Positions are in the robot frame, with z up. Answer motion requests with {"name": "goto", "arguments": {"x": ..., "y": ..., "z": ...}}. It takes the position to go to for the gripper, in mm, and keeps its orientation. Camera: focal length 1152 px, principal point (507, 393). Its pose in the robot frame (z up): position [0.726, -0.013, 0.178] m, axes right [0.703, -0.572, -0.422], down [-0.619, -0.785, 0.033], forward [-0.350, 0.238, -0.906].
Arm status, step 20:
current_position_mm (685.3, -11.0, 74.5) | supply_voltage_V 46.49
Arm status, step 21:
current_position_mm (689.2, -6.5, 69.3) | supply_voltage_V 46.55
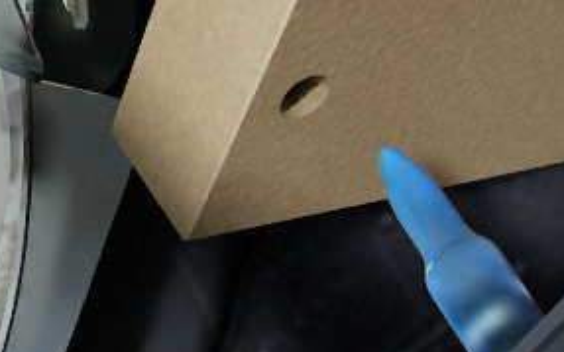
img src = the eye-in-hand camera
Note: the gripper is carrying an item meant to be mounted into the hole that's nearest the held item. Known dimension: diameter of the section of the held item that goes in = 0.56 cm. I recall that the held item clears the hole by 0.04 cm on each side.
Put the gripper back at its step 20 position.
{"name": "goto", "arguments": {"x": 685.3, "y": -11.0, "z": 74.5}}
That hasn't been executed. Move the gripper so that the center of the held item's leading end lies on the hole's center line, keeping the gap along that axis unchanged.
{"name": "goto", "arguments": {"x": 685.1, "y": -6.5, "z": 67.6}}
